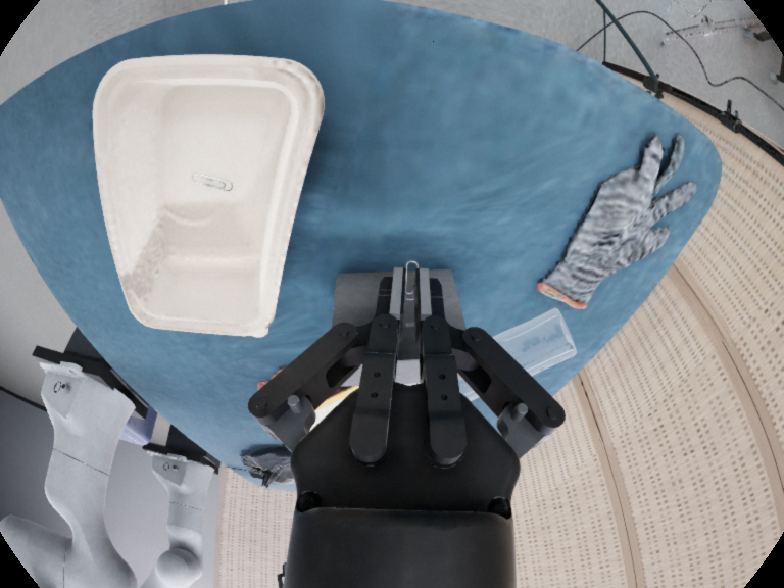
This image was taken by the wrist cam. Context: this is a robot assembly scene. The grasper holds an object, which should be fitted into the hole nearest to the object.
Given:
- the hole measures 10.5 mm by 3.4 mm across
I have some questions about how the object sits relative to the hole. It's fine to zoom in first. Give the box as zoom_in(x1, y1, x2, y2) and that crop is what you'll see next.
zoom_in(360, 240, 470, 350)
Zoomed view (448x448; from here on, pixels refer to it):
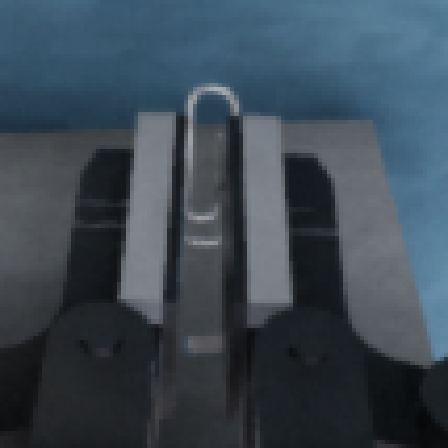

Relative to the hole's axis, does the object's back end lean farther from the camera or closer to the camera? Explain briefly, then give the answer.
If it were straight, the object would be seen about 42° from end-on
It's seen about 45° from end-on
Its back end leans 45 - 42 = 3° farther from the camera, so its leading end points closer to the camera
=> farther

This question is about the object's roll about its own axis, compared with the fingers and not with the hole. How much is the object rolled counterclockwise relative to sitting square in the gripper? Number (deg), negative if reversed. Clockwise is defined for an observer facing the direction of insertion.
-1

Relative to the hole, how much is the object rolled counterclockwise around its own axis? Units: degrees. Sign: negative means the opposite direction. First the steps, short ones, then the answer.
Across its leading end, its midline runs from (179, 243) to (223, 245)
Matched to the hole, that would run from (179, 245) to (222, 243)
So it's rolled about 7° clockwise
=> -7

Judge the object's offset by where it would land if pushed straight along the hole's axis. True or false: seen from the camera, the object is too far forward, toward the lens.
False

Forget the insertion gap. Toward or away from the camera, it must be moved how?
Toward the camera
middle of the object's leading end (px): (201, 244)
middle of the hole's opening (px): (220, 343)
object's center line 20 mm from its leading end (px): (207, 142)
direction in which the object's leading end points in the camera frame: [0.00, 0.72, 0.69]
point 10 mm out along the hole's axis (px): (223, 304)
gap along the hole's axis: 21.3 mm
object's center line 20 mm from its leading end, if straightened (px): (206, 147)
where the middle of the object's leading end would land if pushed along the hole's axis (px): (196, 332)
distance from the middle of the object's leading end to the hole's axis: 4.4 mm
